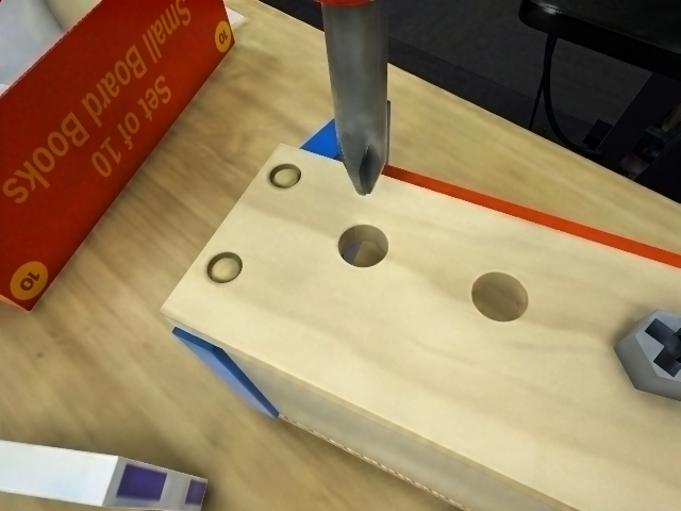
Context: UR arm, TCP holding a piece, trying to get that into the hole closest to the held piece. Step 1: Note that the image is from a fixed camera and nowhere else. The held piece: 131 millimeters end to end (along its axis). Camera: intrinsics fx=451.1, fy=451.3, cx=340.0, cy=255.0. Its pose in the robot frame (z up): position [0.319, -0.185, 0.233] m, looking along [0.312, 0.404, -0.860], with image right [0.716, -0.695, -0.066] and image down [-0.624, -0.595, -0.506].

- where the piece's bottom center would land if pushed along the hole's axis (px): [366, 249]

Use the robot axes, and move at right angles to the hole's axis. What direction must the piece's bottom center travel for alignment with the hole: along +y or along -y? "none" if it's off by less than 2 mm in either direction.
none
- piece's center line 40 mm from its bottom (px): [356, 37]

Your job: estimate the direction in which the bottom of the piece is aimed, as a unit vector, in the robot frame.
[0.02, 0.00, -1.00]
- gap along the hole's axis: 27.6 mm
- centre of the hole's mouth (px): [363, 245]

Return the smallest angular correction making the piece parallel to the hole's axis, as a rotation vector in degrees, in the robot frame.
[0, 1, 0]

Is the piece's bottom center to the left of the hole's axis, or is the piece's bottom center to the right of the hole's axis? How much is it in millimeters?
right, 0.9 mm

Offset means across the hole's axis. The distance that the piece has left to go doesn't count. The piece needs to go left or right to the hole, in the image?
Left
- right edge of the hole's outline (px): [388, 244]
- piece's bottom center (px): [364, 189]

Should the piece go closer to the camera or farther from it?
Farther

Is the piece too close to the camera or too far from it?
Too close
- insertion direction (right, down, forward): [0.07, 0.51, 0.86]
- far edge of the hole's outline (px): [362, 224]

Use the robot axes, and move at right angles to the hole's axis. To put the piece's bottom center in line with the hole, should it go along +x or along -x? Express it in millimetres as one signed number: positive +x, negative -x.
0.3

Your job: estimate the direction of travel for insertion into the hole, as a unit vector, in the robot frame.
[0.00, 0.00, -1.00]
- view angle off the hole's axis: 32°
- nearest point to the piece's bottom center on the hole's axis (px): [360, 185]
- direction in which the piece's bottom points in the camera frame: [0.08, 0.50, 0.86]
